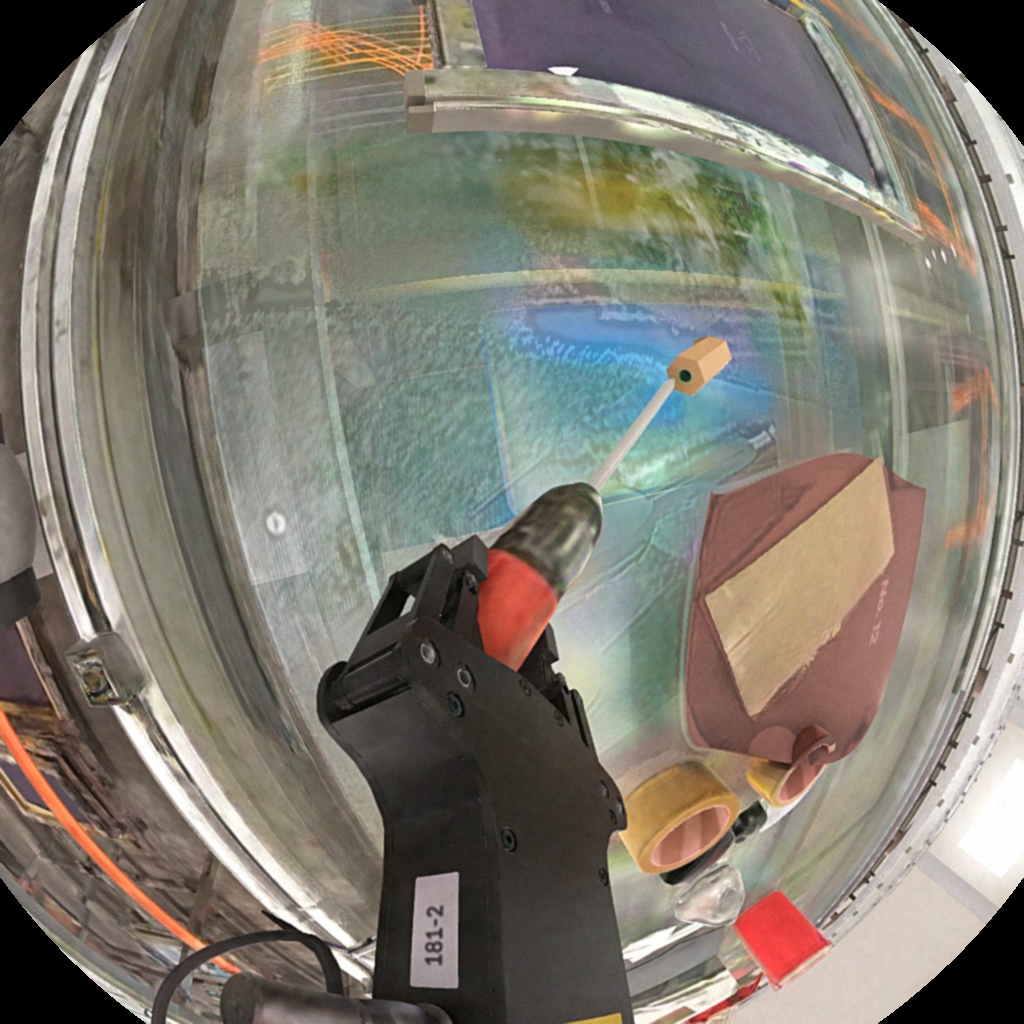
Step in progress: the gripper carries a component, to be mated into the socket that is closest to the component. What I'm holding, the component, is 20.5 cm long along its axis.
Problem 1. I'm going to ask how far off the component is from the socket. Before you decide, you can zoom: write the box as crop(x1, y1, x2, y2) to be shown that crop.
crop(620, 350, 720, 450)
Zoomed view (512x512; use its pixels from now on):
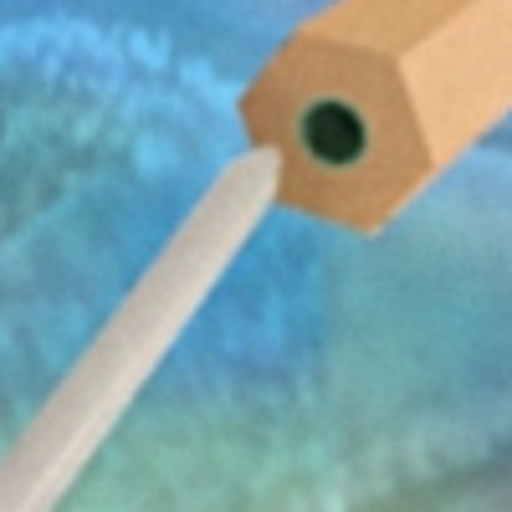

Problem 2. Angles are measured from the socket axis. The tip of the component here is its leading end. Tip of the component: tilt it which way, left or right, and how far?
4.2° to the right

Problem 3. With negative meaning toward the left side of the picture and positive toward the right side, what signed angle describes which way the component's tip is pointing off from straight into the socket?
-4.2°

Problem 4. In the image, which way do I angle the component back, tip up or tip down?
Tip down

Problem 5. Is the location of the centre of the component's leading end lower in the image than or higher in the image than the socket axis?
lower

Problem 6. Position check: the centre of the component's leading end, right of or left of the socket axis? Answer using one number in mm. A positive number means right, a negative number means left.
-5.4

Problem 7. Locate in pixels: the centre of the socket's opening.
(333, 133)

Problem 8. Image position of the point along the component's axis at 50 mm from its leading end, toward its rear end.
(77, 422)

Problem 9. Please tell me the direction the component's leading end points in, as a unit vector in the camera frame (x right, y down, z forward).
[0.59, -0.68, 0.45]

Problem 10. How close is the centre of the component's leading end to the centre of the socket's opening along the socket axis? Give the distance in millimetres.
2.4 mm

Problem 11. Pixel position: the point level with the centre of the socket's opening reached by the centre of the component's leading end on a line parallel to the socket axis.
(280, 146)

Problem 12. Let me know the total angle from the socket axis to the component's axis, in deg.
12.4°
